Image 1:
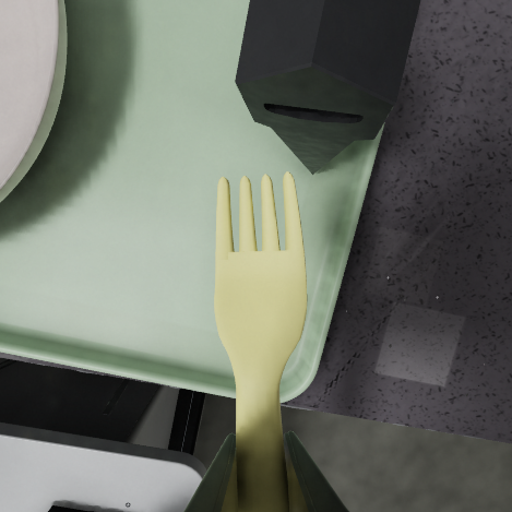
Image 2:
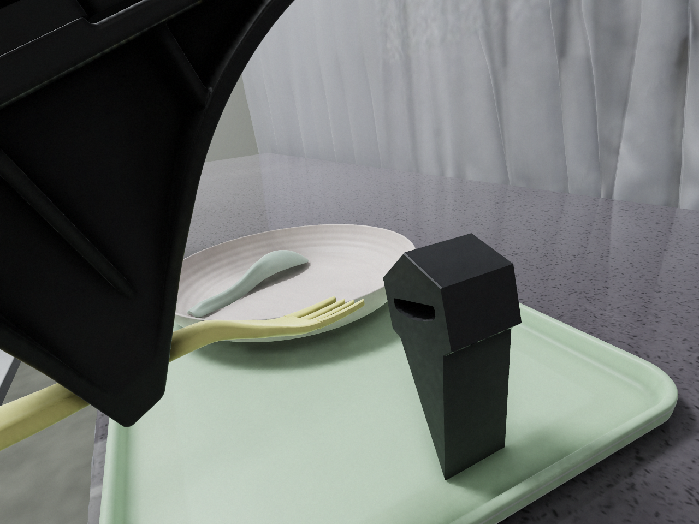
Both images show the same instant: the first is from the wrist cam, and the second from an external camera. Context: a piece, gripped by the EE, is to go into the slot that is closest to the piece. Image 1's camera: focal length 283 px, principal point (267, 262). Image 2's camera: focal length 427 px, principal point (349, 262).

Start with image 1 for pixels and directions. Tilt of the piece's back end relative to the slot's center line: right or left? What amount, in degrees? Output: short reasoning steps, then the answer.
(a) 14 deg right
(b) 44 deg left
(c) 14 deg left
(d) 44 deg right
Leading end at (255, 175)
50 mm back along its center line: (263, 347)
If it were straight, that would be at (221, 345)
The difference has a component of 40.8 px right
At about 3.38 px/mm, that's 40.8 / 3.38 = 12.1 mm
Its back end leans asin(12.1 / 50) = 14° that way, so its leading end points left
Answer: a
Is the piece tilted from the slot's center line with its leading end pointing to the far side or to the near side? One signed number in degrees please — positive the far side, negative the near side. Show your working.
If it were straight, the piece would be seen about 80° from end-on
It's seen about 80° from end-on
Its back end leans 80 - 80 = 0°
Answer: 0
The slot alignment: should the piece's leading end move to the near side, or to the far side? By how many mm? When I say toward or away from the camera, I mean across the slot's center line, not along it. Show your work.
Image 1: leading end at (255, 175), slot at (311, 115)
Image 2: leading end at (349, 301), slot at (413, 311)
Let g be the gap along the axis, d the offset away from image 1's camera, and s the offset to the right in image 1
s ≈ -12.3 mm
In image 1 it looks 16.9 mm out along the axis: 0.92 g + 0.38 d + 0.03 s = 16.9
In image 2 it looks -11.9 mm across the axis (down is positive): 0.87 d + 0.49 s = -11.9
Solving: g = 21.6 mm, d = -6.8 mm
Answer: far side, 6.8 mm
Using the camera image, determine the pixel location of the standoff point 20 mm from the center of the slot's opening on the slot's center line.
(297, 183)
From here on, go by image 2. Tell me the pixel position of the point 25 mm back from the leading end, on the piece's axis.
(297, 326)
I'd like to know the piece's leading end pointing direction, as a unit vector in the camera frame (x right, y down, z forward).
[0.75, -0.31, 0.59]
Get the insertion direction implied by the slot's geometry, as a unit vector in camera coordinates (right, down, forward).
[0.88, -0.25, 0.40]
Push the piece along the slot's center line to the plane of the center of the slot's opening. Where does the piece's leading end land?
(395, 286)
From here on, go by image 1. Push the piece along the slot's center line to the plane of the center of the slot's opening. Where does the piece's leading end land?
(271, 94)
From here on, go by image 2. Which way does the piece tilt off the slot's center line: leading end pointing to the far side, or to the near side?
far side
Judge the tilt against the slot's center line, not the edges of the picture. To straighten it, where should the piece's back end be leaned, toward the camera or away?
It should be leaned away from the camera.
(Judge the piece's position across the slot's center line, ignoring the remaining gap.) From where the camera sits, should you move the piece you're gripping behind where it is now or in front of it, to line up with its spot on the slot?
In front
